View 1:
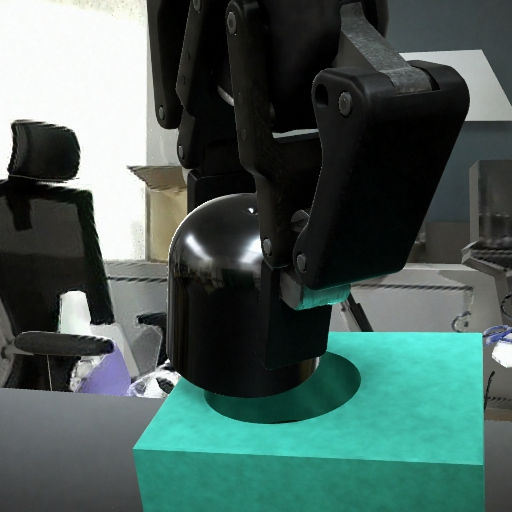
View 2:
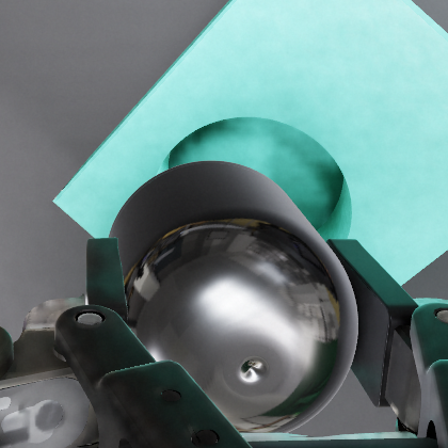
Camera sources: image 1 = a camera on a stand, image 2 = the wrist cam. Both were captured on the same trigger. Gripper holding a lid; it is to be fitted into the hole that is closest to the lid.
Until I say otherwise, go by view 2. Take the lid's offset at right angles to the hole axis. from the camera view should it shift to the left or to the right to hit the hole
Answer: to the right
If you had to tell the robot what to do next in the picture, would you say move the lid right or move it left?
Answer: I'd say move it right.
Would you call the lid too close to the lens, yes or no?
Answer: No
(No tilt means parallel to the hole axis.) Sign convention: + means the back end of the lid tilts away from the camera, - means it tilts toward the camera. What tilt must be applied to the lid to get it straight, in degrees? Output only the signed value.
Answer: +5
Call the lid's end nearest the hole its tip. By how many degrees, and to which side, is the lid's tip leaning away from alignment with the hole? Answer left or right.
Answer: 15 degrees, left
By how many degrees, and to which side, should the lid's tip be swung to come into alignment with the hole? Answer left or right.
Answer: 15 degrees, right
